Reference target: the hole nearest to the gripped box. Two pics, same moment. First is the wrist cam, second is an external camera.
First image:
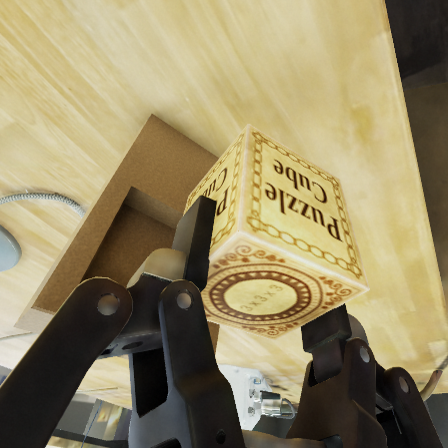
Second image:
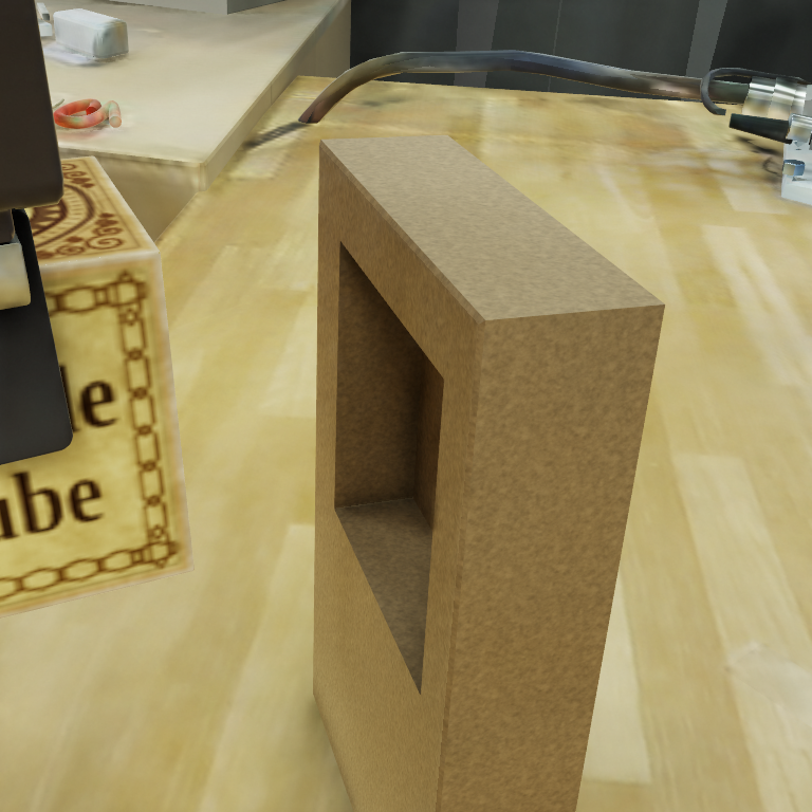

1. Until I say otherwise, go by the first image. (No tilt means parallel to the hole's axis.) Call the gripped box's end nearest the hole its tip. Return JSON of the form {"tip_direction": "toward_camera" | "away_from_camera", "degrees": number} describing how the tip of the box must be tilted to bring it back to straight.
{"tip_direction": "toward_camera", "degrees": 2}
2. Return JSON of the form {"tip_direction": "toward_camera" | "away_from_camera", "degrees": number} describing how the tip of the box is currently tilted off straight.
{"tip_direction": "away_from_camera", "degrees": 2}
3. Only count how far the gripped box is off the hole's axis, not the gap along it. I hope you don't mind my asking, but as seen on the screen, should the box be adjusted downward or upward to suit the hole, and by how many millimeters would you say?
Upward, 26.4 mm
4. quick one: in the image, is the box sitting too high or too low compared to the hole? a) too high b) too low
b
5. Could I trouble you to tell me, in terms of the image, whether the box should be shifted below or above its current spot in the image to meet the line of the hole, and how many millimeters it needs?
Above, 26.4 mm
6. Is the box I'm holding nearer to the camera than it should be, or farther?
It's farther than it should be.
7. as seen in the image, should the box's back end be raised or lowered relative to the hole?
it should be lowered.
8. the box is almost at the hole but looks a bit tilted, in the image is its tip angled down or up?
its tip is angled down.
